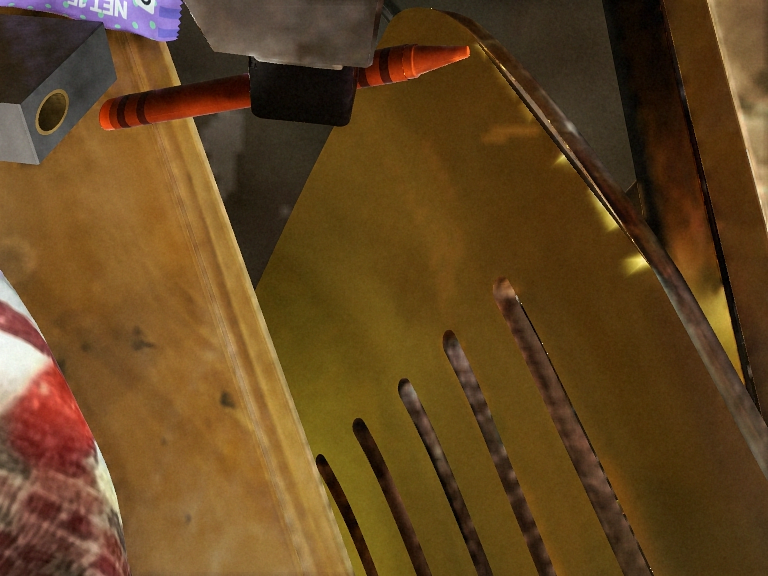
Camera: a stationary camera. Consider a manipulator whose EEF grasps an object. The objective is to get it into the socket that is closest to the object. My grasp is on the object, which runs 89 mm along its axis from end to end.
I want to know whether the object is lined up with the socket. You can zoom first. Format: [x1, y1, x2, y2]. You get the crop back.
[0, 0, 350, 350]
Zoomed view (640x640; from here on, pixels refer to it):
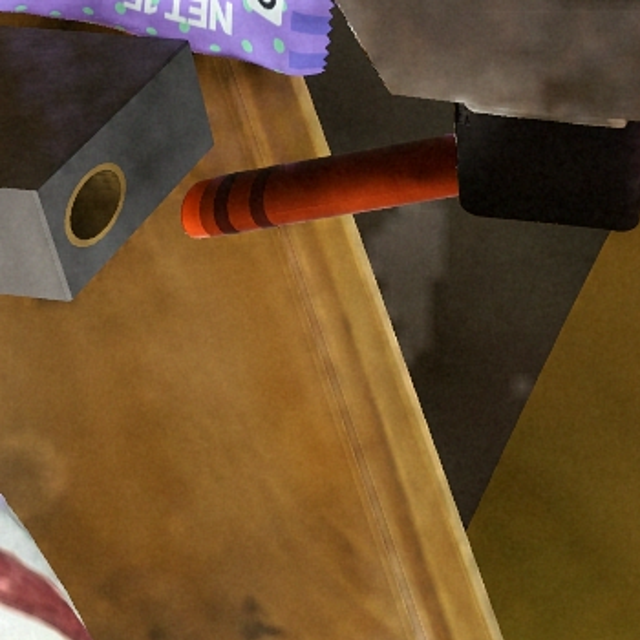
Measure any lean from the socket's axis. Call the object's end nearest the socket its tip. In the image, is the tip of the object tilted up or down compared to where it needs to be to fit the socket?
down
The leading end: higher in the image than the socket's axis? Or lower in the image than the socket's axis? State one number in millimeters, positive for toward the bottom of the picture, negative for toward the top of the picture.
-0.6
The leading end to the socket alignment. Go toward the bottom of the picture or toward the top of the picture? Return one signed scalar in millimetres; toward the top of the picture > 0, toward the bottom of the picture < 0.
-0.6
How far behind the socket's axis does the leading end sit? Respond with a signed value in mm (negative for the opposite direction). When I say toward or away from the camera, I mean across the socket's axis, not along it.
+5.5
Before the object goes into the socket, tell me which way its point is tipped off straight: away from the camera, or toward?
Away
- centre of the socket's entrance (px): (96, 204)
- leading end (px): (197, 209)
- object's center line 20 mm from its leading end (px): (333, 185)
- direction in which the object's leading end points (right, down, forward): [-0.96, 0.11, 0.27]
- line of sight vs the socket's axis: 58°
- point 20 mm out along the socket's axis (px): (236, 218)
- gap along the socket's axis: 11.6 mm
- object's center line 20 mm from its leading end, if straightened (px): (338, 223)
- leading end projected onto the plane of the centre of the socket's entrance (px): (119, 202)
